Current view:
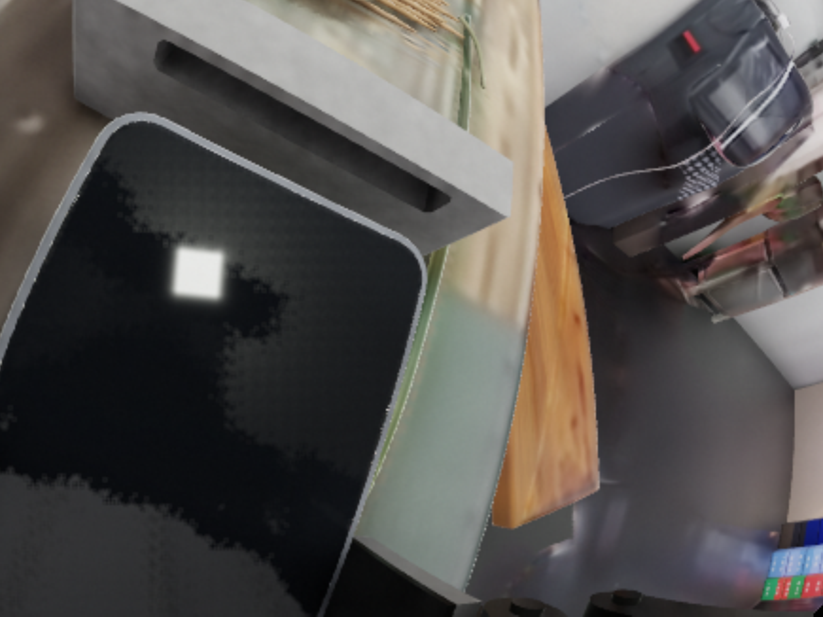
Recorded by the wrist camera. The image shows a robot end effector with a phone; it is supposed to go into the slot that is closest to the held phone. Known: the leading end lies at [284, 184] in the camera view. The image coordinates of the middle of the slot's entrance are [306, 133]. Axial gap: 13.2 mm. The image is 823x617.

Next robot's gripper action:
Swing the phone's tail end 6 degrees nearer to the camera, pivoting on its leading end. Then slide it straight in.
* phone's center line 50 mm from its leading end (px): [189, 435]
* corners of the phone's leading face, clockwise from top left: [143, 102], [423, 242], [401, 249], [141, 121]
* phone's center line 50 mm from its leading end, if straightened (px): [188, 439]
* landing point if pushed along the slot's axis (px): [305, 133]
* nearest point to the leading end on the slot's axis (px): [285, 184]
